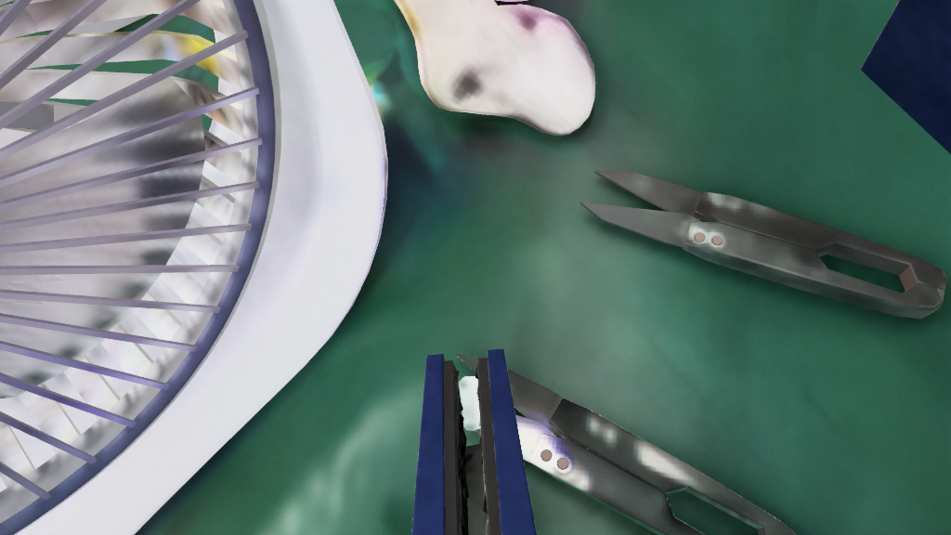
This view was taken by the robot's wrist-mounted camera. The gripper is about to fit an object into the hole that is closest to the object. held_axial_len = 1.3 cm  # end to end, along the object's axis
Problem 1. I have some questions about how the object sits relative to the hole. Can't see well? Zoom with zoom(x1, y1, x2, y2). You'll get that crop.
zoom(410, 370, 530, 490)
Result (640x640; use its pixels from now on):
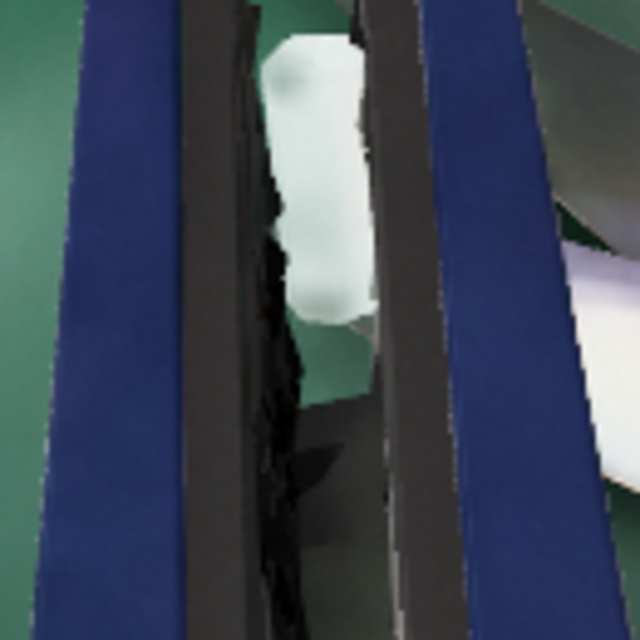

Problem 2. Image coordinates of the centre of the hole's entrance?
(280, 483)

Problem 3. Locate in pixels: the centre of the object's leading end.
(346, 313)

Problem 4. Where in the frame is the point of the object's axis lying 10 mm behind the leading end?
(325, 106)

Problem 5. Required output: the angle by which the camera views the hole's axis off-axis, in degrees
46

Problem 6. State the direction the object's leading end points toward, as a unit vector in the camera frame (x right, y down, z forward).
[0.09, 0.96, 0.27]

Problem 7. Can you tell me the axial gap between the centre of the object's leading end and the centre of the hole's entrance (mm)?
7

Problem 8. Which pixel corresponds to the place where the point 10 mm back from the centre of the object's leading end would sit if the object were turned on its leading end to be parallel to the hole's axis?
(303, 139)

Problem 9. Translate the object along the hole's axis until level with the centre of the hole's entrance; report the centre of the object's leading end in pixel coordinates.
(373, 425)

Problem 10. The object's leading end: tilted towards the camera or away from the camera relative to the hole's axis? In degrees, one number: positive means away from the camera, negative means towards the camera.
-13

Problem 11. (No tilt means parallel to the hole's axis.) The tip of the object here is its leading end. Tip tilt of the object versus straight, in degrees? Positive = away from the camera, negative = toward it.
-13°

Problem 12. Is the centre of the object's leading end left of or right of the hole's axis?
right

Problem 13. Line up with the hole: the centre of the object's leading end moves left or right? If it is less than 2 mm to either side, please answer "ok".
left

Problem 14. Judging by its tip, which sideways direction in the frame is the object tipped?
Left

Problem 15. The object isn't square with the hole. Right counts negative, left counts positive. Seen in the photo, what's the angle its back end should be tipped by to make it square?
7°

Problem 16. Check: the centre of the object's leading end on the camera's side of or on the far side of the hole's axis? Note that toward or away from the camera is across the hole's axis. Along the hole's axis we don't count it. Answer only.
far side

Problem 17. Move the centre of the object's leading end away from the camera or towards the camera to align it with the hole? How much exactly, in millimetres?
2 mm towards
